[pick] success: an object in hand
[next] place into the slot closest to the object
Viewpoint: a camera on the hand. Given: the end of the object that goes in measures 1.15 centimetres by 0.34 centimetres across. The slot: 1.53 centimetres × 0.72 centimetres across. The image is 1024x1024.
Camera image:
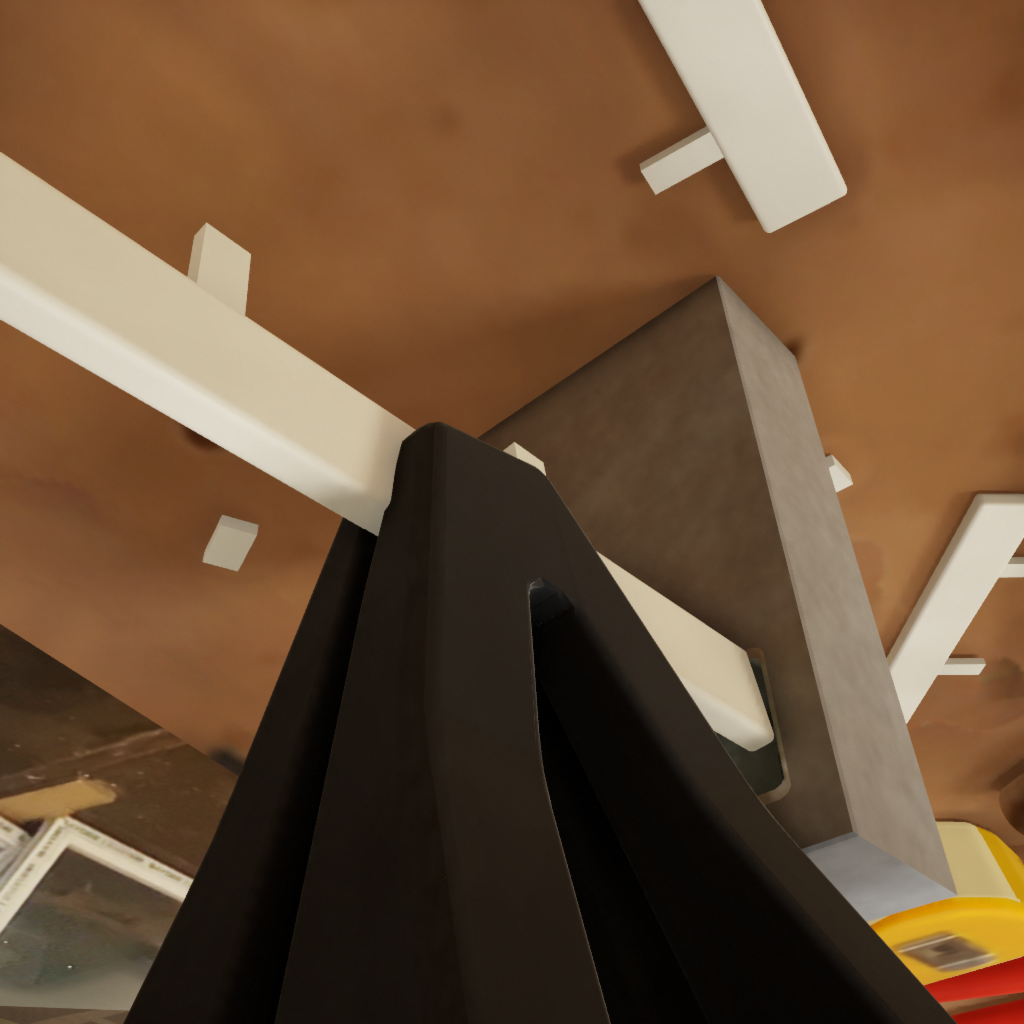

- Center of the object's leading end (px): (749, 701)
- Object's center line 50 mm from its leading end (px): (393, 478)
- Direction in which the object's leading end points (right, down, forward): [0.68, 0.45, 0.57]
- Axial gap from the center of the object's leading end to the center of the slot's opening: 1.0 mm
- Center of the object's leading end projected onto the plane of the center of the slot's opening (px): (754, 704)
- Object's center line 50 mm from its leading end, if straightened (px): (400, 467)
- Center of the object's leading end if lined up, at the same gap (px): (737, 725)

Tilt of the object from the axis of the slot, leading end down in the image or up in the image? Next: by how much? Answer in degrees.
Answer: Up, 1.2 degrees

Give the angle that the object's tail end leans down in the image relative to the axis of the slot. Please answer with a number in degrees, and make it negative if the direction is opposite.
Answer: 1.2

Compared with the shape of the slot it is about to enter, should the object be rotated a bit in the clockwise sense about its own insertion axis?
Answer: Yes

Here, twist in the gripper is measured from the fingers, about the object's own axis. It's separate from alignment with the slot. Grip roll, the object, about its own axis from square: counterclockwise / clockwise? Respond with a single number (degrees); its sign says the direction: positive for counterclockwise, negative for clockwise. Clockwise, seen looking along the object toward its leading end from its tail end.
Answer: 7.0

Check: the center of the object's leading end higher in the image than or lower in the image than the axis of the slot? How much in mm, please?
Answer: Higher, 2.8 mm
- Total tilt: 1.2 degrees
